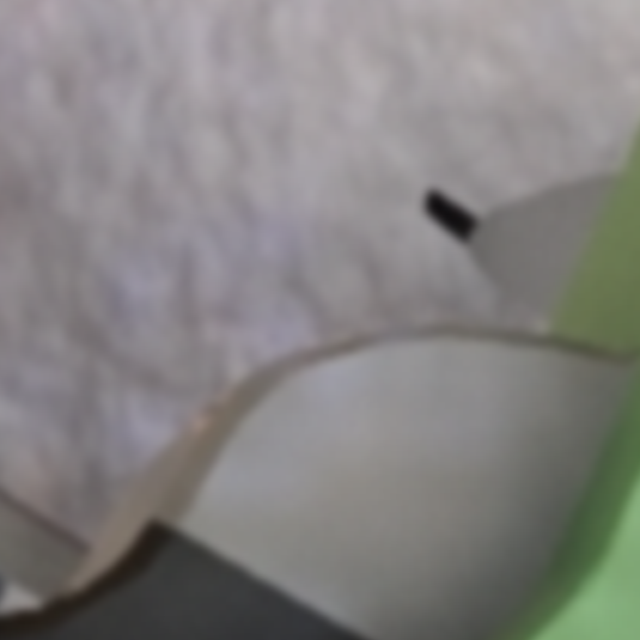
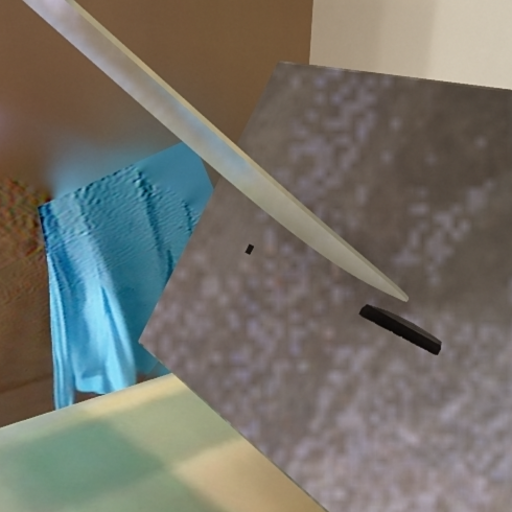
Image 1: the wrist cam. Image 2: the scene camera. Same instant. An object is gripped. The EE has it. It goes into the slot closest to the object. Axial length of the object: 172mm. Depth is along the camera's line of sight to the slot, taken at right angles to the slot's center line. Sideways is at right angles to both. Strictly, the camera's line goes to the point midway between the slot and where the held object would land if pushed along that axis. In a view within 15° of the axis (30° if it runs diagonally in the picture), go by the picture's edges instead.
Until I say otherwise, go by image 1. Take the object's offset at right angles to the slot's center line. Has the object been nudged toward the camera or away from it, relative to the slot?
Toward it
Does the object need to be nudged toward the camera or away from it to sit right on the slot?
Away from it
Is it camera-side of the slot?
Yes.
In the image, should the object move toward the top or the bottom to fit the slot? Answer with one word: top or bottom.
top
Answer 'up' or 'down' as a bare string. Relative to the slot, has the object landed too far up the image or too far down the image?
down
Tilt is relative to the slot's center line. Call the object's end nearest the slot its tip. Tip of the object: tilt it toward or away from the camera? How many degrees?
Toward, 5.1°
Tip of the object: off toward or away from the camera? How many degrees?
Away, 5.1°
